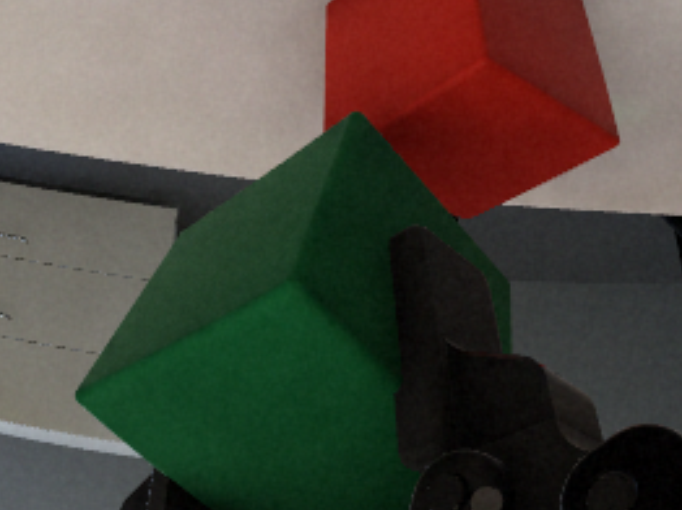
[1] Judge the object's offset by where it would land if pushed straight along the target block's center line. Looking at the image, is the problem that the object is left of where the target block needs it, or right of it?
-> It's left of it.

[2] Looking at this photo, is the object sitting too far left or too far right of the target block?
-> It's sitting too far left.

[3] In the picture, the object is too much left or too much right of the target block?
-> Too much left

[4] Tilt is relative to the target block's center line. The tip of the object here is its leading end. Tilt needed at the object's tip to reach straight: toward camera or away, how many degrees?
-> Toward, 32°

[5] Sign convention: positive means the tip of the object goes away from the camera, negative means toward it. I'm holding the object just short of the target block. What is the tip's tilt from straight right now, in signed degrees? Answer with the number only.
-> 32

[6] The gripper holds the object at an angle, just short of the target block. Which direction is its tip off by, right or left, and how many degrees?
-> Right, 6 degrees

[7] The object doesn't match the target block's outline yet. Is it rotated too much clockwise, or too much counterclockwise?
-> It's rotated too much clockwise.

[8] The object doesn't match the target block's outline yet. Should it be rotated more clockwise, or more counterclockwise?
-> It should be rotated more counterclockwise.

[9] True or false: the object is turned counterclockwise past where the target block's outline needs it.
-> False
